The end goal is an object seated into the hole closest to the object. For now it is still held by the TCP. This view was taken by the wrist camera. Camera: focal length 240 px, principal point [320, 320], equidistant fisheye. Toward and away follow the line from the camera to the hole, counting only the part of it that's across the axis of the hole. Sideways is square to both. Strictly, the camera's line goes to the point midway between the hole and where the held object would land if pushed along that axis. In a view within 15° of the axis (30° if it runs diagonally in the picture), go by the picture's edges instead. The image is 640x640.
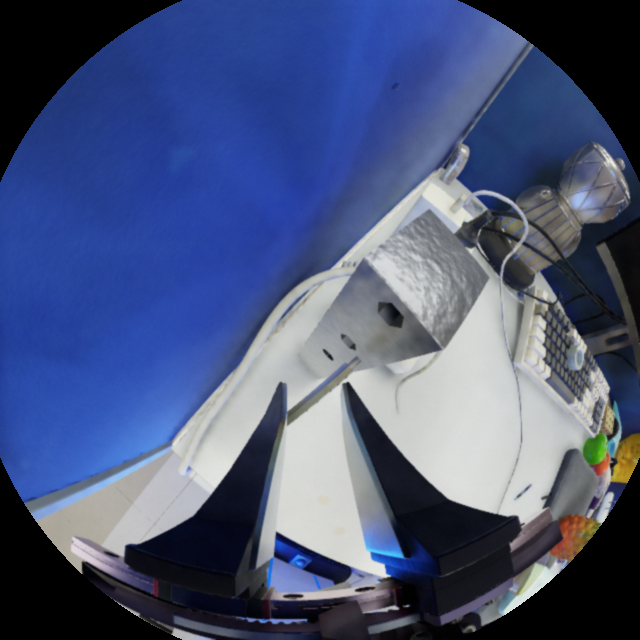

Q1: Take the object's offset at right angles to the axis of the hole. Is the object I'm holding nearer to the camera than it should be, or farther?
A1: It's nearer than it should be.
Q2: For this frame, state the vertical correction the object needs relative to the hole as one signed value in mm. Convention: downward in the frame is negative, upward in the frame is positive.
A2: +8 mm
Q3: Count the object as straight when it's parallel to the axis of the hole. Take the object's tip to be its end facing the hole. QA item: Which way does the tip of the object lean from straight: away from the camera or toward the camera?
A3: The tip leans 18° toward the camera.
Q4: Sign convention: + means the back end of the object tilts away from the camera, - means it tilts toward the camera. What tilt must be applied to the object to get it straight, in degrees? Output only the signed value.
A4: -18
